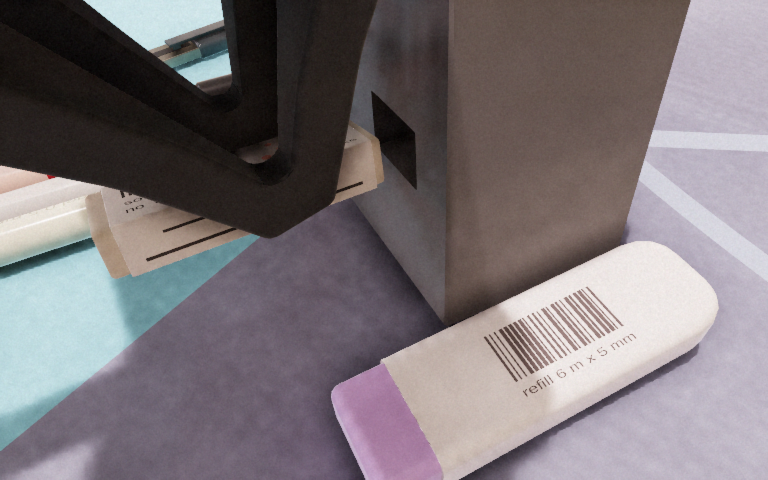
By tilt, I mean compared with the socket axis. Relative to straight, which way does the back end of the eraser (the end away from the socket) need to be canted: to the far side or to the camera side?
Far side
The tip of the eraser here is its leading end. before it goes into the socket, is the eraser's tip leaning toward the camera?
no
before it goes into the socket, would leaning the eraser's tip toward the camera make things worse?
no
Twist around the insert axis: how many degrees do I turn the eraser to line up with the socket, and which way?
8°, clockwise
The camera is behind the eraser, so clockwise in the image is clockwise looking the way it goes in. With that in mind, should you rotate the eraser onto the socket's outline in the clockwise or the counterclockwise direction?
Rotate it in the clockwise direction.
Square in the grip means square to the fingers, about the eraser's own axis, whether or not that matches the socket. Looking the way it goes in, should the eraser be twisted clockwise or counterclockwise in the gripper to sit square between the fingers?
It should be twisted clockwise in the gripper.
